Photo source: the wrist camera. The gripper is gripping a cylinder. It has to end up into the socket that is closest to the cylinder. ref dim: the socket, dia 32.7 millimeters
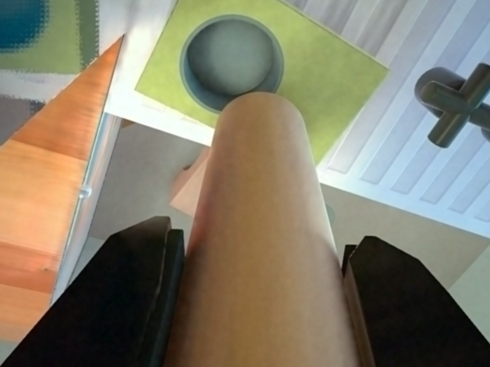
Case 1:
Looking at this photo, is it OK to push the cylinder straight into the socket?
Not yet. Tilt the cylinder's back end 6° right, pivoting on its leading end. Shift the cylinder 5.2 mm left and 17.7 mm to the near side. Then guide it straight in.
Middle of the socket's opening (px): (232, 68)
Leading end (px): (260, 134)
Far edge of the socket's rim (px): (240, 111)
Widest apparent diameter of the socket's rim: 96 px
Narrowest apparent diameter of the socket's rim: 93 px
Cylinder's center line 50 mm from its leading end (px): (260, 242)
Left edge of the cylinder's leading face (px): (216, 140)
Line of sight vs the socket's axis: 18°
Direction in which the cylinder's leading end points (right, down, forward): [0.03, -0.46, 0.89]
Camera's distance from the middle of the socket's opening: 13.2 cm
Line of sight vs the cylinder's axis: 27°
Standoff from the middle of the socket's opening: 17.2 mm
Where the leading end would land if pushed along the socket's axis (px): (255, 112)
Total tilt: 6°
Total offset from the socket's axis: 18.5 mm
